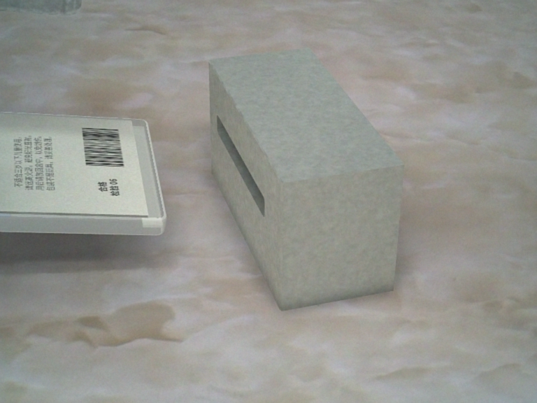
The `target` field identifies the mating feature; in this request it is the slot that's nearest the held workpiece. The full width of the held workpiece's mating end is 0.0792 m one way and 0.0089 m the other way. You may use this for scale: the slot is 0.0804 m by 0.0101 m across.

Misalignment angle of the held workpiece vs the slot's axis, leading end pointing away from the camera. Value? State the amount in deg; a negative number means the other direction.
1
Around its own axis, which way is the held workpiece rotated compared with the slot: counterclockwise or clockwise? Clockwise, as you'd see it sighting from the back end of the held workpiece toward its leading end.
Clockwise
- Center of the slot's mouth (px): (239, 163)
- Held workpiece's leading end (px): (156, 174)
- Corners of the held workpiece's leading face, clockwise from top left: (149, 119), (168, 219), (165, 235), (146, 135)
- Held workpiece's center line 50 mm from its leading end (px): (41, 169)
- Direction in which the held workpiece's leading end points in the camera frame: [0.96, 0.03, 0.26]
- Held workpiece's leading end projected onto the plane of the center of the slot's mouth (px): (239, 162)
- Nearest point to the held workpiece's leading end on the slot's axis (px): (156, 174)
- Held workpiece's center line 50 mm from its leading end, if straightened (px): (42, 190)
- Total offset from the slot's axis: 0.4 mm
